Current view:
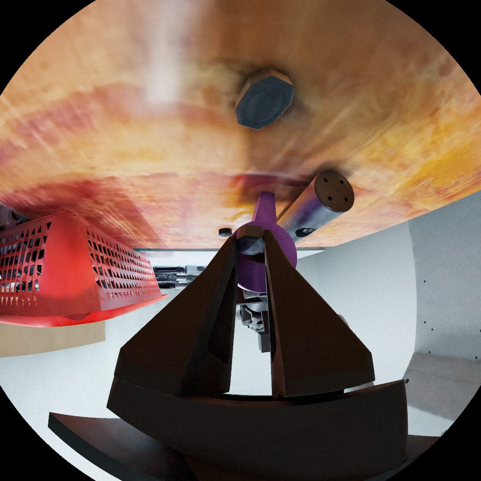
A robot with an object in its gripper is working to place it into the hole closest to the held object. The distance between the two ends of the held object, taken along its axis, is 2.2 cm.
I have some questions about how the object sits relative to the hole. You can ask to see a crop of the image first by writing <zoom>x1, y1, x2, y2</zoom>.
<zoom>180, 200, 280, 300</zoom>
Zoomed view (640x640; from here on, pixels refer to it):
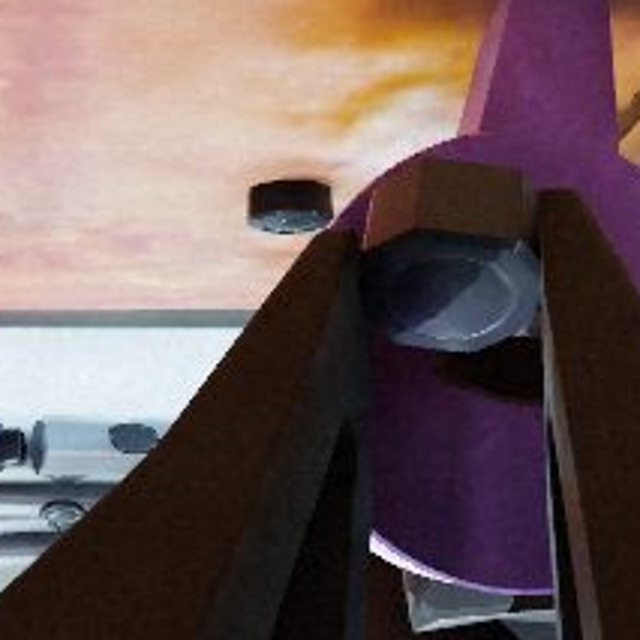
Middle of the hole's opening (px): (531, 355)
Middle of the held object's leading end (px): (435, 316)
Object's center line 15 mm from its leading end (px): (458, 243)
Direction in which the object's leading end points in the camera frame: [-0.08, 0.42, 0.90]

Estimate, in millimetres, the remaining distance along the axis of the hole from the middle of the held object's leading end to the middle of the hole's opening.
Unclear when looking along the axis: roughly 0 to 13 mm. A side view would help.
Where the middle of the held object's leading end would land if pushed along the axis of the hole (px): (429, 324)
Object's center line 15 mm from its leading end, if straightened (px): (462, 283)
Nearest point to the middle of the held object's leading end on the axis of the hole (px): (540, 348)

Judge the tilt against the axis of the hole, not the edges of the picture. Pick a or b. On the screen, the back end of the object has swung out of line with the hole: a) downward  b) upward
b

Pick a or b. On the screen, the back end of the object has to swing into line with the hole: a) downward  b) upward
a

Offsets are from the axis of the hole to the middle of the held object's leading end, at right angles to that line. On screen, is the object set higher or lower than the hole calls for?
higher
